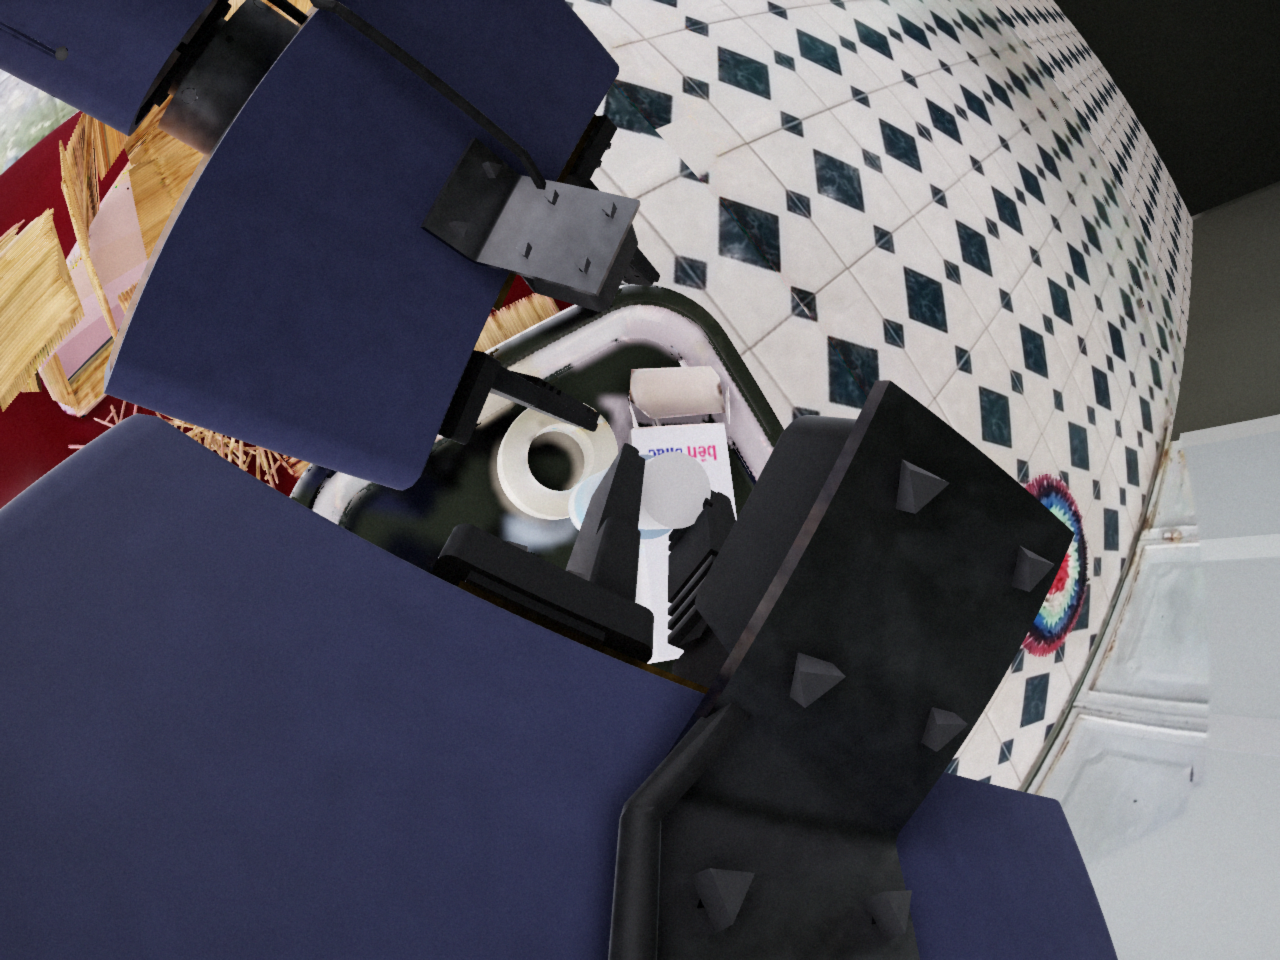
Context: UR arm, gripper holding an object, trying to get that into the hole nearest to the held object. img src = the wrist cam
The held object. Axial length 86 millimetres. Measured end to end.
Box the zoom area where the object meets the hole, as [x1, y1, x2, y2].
[400, 380, 730, 710]
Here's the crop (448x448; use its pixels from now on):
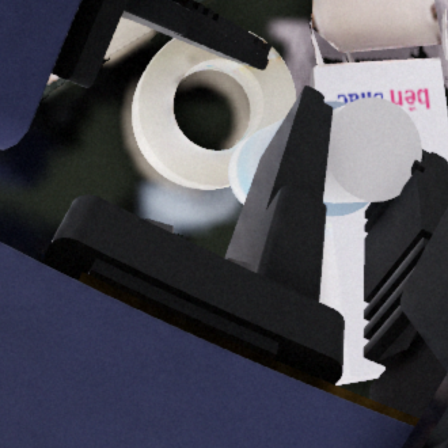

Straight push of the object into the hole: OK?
No. Swing the object's rear end 4.0° to the right, pivoting on its leading end. Move the object 9.0 mm to the left and 21.3 mm toward the top of the picture. Then guide it straight in.
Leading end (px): (266, 173)
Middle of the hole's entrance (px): (218, 104)
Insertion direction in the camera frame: [-0.34, 0.11, 0.93]

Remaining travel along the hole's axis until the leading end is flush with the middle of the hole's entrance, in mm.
Hard to tell from nearly end-on: about 9 to 33 mm. A look from the side would settle it.
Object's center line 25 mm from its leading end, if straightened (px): (295, 166)
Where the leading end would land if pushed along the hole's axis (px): (247, 177)
